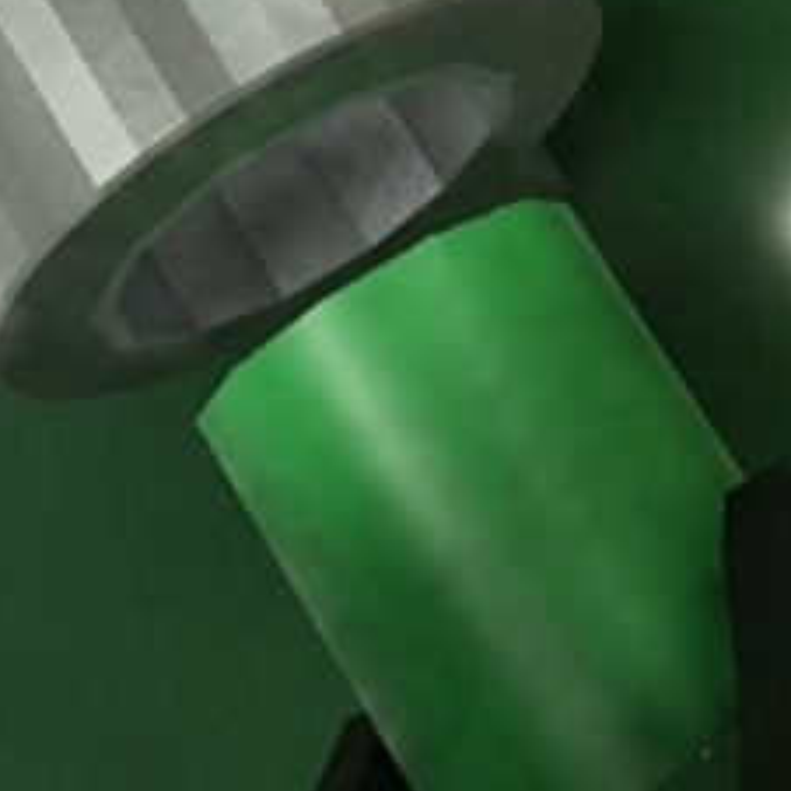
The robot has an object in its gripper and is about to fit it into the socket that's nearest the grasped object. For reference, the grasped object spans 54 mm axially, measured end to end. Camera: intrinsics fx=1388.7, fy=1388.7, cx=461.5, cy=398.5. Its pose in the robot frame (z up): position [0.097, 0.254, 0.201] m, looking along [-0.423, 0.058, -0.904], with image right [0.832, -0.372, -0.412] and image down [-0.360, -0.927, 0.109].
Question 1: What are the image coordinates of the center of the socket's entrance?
x=311, y=216
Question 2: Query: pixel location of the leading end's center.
x=384, y=320
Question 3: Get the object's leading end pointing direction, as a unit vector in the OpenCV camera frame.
[-0.52, -0.84, 0.13]
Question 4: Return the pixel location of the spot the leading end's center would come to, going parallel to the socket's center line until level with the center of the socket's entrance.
x=324, y=223
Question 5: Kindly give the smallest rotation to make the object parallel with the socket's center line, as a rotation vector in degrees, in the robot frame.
[0, 0, 0]
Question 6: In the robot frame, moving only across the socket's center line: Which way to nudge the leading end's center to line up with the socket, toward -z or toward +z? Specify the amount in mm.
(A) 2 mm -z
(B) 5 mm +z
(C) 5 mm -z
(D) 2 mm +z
B
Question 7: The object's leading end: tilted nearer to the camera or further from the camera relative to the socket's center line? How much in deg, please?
0°
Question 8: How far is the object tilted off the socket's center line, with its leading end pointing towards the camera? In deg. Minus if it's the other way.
0
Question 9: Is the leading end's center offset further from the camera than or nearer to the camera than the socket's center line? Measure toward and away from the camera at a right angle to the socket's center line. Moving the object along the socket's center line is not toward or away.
Further
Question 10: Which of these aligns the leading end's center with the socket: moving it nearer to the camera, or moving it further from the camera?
Nearer
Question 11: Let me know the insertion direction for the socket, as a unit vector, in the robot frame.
[-0.19, 0.98, 0.00]
